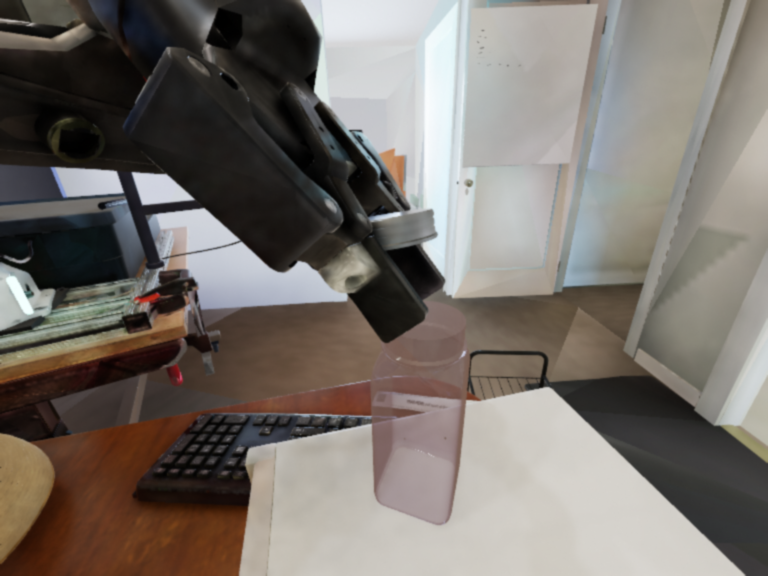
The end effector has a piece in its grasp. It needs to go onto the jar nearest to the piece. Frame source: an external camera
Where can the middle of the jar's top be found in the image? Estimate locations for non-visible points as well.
(424,317)

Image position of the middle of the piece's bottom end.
(388,242)

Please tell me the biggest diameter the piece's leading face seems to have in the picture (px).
99 px

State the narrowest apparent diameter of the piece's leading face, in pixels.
13 px

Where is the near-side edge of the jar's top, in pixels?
(426,340)

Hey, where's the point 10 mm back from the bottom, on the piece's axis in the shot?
(385,220)

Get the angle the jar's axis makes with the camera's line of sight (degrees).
61 degrees

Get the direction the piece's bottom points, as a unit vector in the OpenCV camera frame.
[0.16, 0.95, 0.26]

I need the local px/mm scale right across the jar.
2.2

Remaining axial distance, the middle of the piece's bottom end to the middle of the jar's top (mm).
33 mm

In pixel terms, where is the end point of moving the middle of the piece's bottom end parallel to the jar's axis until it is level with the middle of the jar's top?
(390,308)

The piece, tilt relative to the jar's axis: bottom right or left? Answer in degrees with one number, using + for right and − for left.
8

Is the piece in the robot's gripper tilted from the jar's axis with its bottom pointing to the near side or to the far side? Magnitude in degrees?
Near side, 8 degrees

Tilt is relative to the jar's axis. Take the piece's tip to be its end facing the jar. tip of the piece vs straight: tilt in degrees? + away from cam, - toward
-8°

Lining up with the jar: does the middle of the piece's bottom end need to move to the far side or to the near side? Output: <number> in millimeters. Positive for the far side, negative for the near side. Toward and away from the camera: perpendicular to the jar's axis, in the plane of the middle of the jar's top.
-10

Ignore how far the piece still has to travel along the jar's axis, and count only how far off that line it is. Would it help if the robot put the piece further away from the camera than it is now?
No

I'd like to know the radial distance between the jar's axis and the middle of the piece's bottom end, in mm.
19 mm

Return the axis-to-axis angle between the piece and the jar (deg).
11 degrees
